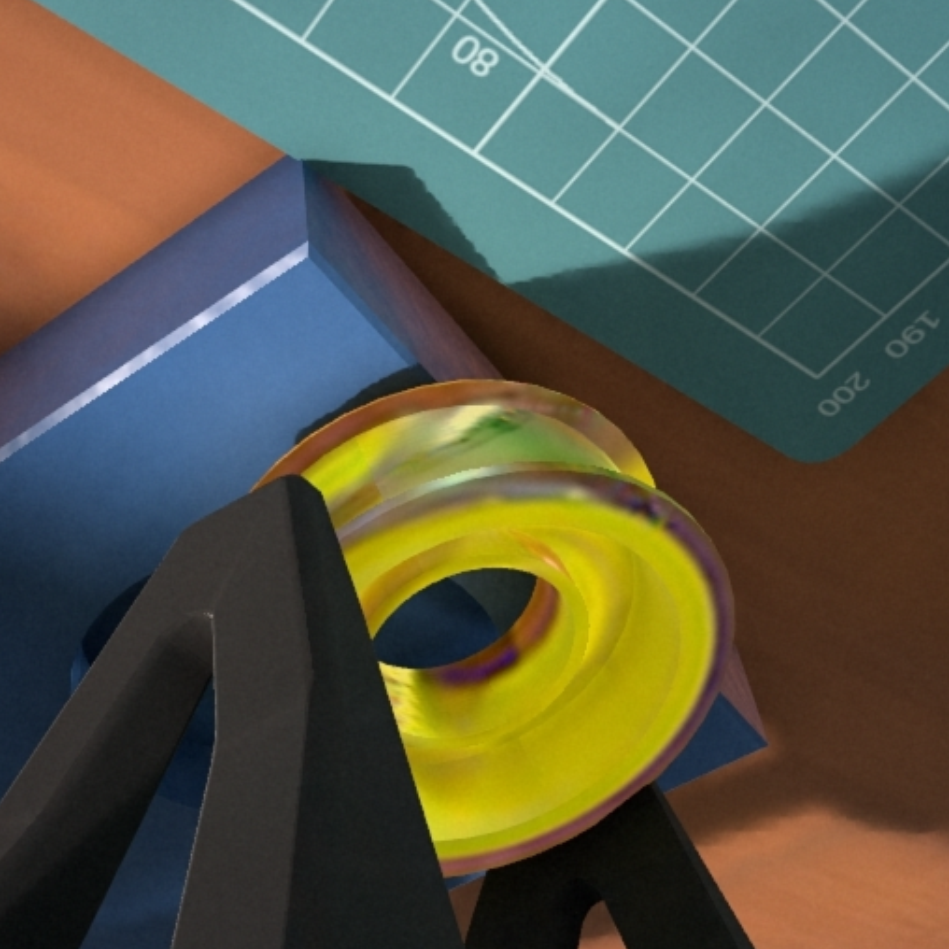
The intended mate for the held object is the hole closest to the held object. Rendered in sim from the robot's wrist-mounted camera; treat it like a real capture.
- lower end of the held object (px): [439, 588]
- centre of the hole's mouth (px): [292, 692]
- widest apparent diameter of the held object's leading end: 476 px
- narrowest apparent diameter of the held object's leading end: 359 px
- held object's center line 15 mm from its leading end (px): [485, 684]
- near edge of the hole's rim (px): [270, 538]
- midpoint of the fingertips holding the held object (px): [429, 644]
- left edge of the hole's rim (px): [73, 712]
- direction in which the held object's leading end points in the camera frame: [-0.26, -0.56, 0.78]
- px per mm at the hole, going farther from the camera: 5.5
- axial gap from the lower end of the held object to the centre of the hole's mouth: 7.9 mm
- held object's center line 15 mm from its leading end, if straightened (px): [456, 703]
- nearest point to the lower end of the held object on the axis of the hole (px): [294, 747]
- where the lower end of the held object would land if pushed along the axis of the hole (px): [431, 534]
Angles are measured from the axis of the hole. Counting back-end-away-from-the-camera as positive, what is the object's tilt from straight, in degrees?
-7 degrees
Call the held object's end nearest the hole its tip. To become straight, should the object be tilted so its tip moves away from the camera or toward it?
It should be tilted so its tip moves toward the camera.
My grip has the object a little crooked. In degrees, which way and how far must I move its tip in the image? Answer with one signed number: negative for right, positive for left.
-11°
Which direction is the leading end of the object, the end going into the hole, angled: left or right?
left
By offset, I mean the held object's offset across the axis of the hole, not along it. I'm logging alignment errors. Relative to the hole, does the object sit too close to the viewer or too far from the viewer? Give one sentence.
It sits too close to the viewer.
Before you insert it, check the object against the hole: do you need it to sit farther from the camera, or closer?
Farther
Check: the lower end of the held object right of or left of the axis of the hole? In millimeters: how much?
right, 17.0 mm
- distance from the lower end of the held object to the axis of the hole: 29.4 mm
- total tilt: 13 degrees
